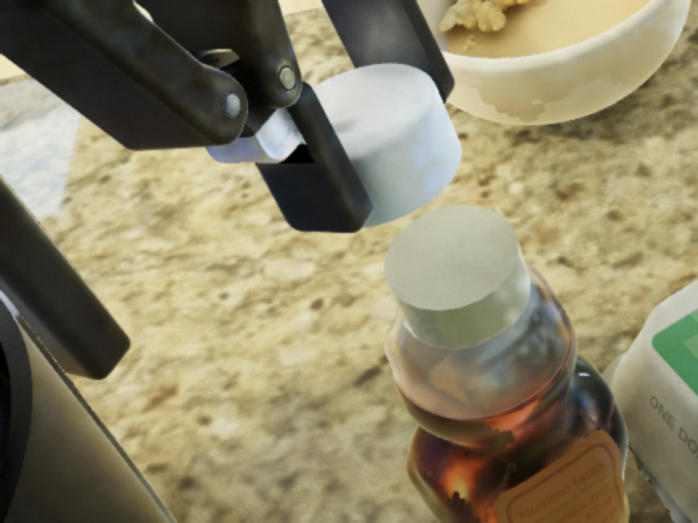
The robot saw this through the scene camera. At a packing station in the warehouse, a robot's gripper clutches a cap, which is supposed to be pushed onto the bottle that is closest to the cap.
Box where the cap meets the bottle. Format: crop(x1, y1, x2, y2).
crop(250, 10, 570, 330)
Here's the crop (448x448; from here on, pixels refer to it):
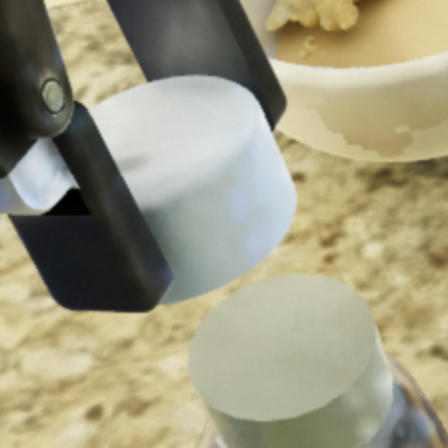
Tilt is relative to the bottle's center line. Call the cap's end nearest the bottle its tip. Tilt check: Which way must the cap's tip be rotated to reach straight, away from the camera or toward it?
The tip must be rotated 9° away from the camera.
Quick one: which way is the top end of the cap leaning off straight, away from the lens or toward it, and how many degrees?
Away from the lens, 9°
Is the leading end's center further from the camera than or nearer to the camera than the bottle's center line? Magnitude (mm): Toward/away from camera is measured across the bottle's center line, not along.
further, 3 mm
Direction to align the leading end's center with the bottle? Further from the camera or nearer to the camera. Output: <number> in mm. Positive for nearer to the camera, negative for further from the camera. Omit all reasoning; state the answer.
+3
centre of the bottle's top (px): (280, 344)
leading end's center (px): (183, 229)
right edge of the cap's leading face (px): (294, 185)
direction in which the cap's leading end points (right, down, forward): [0.32, 0.73, 0.60]
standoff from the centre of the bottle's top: 33 mm
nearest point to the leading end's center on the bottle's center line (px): (236, 220)
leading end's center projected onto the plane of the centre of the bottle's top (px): (230, 351)
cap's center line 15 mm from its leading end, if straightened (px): (159, 167)
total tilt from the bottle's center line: 9°
